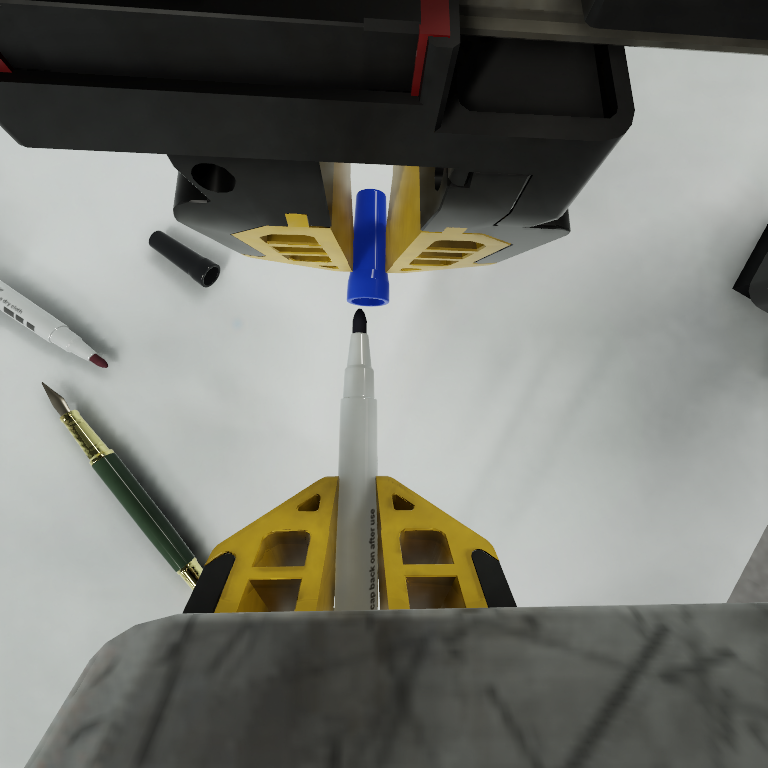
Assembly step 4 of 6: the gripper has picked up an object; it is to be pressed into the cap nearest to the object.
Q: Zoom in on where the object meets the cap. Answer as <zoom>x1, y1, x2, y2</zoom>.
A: <zoom>280, 280, 420, 420</zoom>
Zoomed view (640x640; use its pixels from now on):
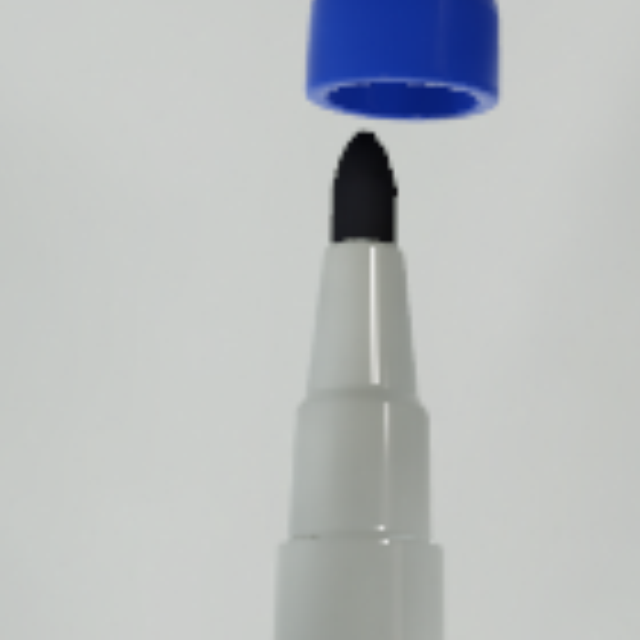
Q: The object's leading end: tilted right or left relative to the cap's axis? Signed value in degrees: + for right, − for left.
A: -1
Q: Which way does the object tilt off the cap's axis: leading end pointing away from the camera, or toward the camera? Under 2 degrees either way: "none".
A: Away
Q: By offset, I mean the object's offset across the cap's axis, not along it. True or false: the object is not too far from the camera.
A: True
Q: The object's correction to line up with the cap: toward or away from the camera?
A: Away
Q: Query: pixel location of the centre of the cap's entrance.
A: (402, 101)
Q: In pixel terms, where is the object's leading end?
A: (364, 132)
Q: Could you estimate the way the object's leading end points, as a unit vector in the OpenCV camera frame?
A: [0.00, -0.98, 0.17]
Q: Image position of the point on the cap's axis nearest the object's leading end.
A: (400, 140)
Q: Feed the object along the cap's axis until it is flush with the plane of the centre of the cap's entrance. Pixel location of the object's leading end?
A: (366, 92)
